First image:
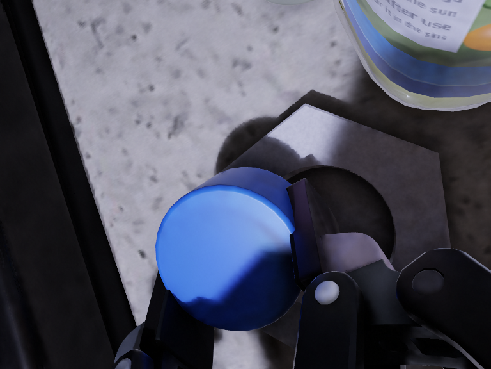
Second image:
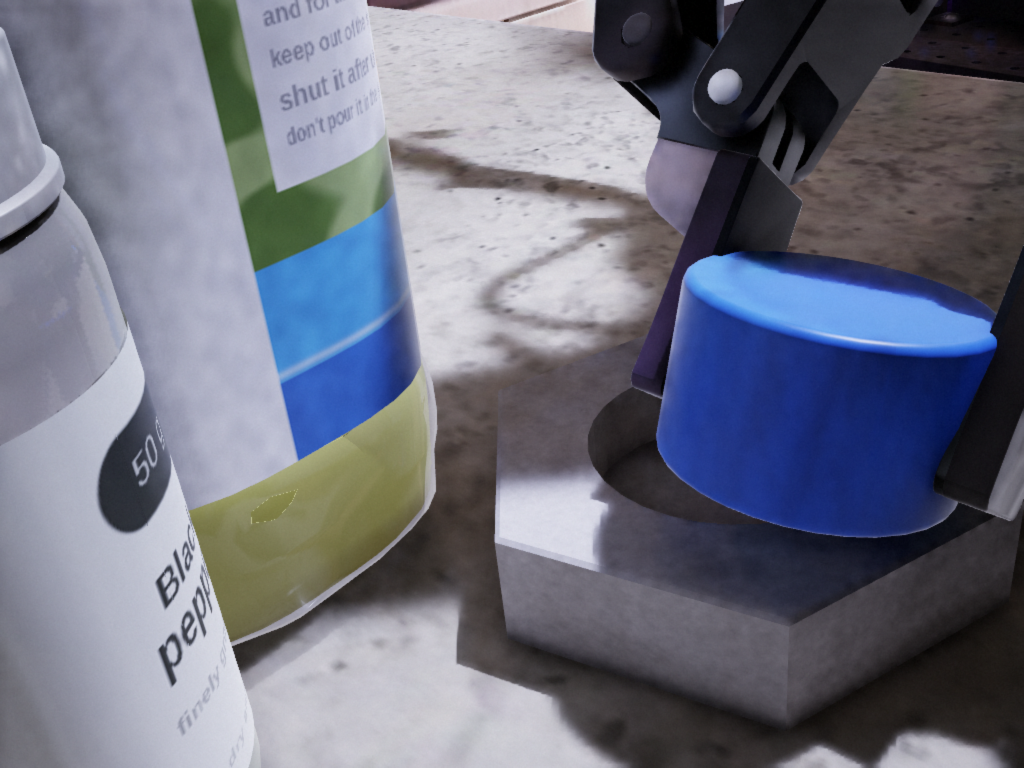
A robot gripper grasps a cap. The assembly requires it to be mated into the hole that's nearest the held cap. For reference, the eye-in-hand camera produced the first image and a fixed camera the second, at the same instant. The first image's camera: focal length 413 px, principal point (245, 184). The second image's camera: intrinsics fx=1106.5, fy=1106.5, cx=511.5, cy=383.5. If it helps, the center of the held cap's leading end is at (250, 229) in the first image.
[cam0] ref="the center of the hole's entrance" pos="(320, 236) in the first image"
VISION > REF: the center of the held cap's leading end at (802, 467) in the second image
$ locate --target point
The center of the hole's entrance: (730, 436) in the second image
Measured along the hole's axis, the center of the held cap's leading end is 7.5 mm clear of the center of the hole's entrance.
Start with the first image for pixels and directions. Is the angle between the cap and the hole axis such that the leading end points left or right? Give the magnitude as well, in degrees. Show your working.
Leading end at (250, 229)
20 mm back along its center line: (233, 253)
If it were straight, that would be at (228, 236)
The difference has a component of 3.6 px right
At about 3.37 px/mm, that's 3.6 / 3.37 = 1.1 mm
Its tail end leans asin(1.1 / 20) = 3° that way, so its leading end points left
Answer: 3 deg left
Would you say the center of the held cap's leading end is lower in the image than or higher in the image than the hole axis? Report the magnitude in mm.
2.2 mm higher
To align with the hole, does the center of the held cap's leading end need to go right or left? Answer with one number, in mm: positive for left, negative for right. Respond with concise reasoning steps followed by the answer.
Leading end at (250, 229), hole at (320, 236)
Gap along the axis ≈ 7.5 mm
Pushed straight in, it lands at (256, 227)
Its miss has a component of 63.8 px left
Scale that way ≈ 2.94 px/mm
Offset = 63.8 / 2.94 = 21.7 mm
Answer: -21.7
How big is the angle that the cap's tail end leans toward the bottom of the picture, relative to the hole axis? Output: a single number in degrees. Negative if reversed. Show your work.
Leading end at (250, 229)
20 mm back along its center line: (233, 253)
If it were straight, that would be at (228, 236)
The difference has a component of 17.1 px toward the bottom of the picture
At about 3.59 px/mm, that's 17.1 / 3.59 = 4.8 mm
Its tail end leans asin(4.8 / 20) = 14° that way, so its leading end points toward the top of the picture
Answer: 14
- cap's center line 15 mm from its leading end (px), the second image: (823, 369)
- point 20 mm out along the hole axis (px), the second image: (730, 326)
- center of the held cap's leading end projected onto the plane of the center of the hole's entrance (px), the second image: (800, 509)
